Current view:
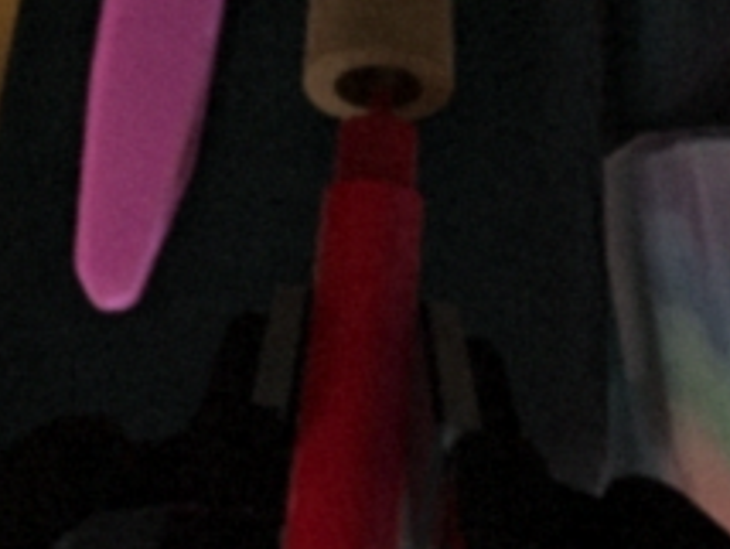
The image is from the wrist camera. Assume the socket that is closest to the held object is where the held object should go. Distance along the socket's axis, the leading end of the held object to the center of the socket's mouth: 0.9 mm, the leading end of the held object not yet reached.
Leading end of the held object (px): (382, 88)
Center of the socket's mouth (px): (378, 88)
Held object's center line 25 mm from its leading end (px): (371, 210)
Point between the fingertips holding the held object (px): (358, 367)
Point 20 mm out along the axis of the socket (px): (376, 180)
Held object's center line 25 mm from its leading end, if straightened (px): (379, 206)
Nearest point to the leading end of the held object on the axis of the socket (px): (378, 92)
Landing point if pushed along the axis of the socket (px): (382, 84)
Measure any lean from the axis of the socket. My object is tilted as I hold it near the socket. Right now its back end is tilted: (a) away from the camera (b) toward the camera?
a
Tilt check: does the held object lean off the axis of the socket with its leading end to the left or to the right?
Right
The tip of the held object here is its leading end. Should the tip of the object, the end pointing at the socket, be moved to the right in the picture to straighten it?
No
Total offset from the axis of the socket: 1.9 mm
